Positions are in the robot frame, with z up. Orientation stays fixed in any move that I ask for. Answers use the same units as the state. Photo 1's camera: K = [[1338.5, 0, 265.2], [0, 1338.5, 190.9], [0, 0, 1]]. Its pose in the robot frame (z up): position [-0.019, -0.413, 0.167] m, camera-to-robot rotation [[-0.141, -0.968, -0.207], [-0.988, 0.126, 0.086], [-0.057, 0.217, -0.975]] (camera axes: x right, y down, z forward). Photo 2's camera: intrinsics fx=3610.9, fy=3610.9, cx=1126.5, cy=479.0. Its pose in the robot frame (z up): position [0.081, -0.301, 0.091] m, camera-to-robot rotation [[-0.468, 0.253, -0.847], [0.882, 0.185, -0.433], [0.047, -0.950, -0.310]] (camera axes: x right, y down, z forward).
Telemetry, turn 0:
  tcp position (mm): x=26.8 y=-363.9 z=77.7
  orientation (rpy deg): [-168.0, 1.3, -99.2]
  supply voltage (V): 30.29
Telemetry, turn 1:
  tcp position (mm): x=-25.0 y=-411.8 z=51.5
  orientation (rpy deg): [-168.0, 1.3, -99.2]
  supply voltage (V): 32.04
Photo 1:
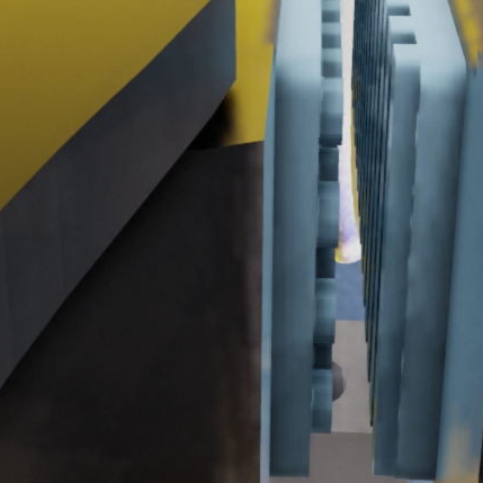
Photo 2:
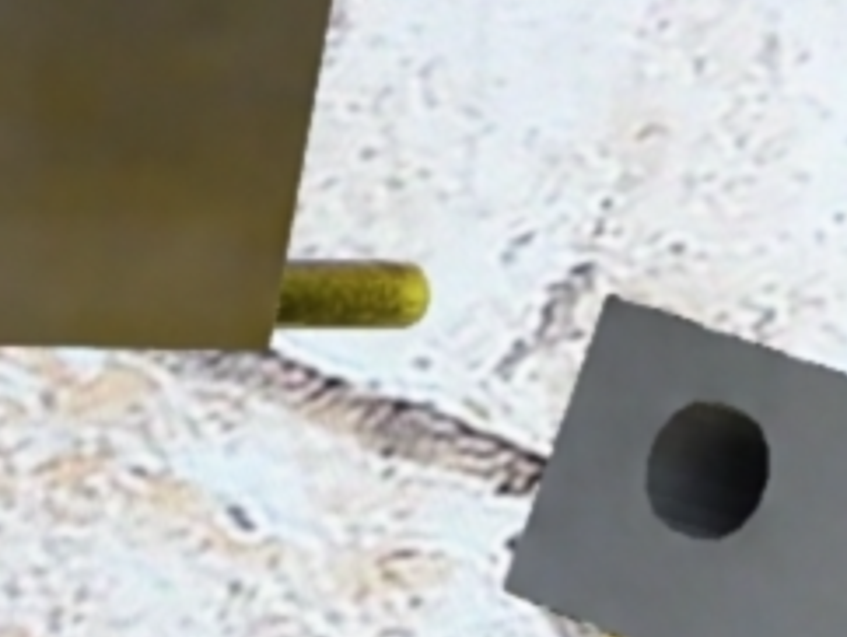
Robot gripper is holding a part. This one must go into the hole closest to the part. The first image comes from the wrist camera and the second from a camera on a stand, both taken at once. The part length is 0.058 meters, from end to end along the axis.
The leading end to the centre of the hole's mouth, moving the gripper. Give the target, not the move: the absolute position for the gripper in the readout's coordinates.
x=-41.3 y=-405.6 z=39.5
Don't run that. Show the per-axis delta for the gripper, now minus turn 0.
x=-51.8 y=-47.9 z=-26.2
